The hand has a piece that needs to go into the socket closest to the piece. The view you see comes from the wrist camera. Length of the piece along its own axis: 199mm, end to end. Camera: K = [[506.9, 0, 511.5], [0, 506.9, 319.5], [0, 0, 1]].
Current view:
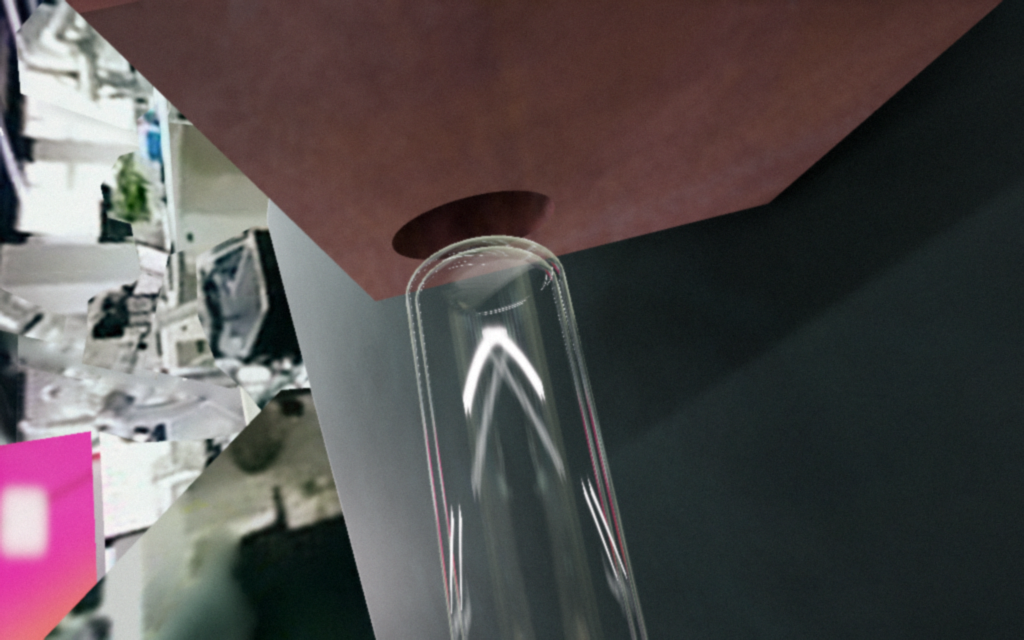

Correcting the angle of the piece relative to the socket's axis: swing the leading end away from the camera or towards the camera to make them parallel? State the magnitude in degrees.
4 degrees towards

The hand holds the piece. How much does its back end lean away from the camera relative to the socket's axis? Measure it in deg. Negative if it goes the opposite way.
-4

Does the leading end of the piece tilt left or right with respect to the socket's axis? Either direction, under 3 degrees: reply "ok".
Right

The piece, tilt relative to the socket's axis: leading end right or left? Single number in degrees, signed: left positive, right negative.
-4

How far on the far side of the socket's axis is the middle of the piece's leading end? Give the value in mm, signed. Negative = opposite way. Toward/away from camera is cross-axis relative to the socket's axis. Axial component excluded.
+2.3

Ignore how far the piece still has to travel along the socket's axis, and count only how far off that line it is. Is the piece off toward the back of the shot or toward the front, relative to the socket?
Toward the back
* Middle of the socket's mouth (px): x=474, y=228
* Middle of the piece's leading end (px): x=478, y=246
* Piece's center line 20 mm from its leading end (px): x=505, y=397
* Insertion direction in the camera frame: [-0.26, -0.95, 0.20]
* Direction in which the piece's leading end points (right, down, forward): [-0.18, -0.94, 0.28]
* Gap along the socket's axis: 1.6 mm
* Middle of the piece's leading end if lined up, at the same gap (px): x=477, y=240
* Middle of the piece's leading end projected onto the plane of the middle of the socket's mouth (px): x=475, y=235
